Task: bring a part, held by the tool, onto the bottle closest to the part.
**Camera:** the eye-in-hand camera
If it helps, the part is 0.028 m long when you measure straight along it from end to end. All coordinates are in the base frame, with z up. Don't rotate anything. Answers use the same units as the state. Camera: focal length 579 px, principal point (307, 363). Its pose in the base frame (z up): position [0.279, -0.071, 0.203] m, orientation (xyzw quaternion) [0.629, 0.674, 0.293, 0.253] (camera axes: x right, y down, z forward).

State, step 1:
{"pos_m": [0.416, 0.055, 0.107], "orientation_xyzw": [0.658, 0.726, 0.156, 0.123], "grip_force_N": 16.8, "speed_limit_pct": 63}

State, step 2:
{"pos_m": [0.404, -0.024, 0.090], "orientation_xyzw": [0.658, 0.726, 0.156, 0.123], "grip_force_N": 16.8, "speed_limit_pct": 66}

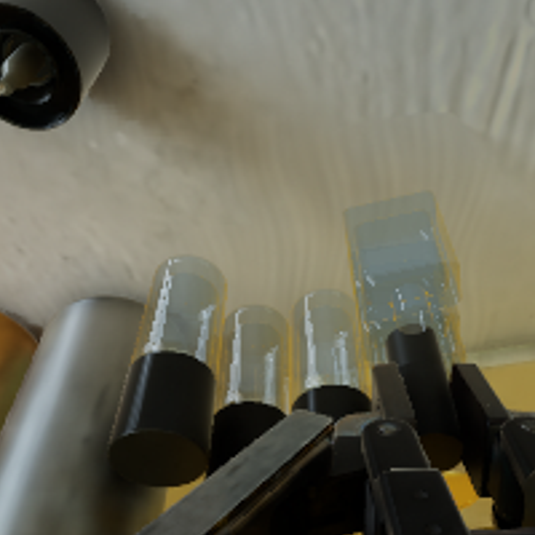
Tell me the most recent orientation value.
[0.658, 0.726, 0.156, 0.123]
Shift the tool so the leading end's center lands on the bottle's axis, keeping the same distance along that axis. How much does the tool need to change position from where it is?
[-0.007, 0.001, 0.000]
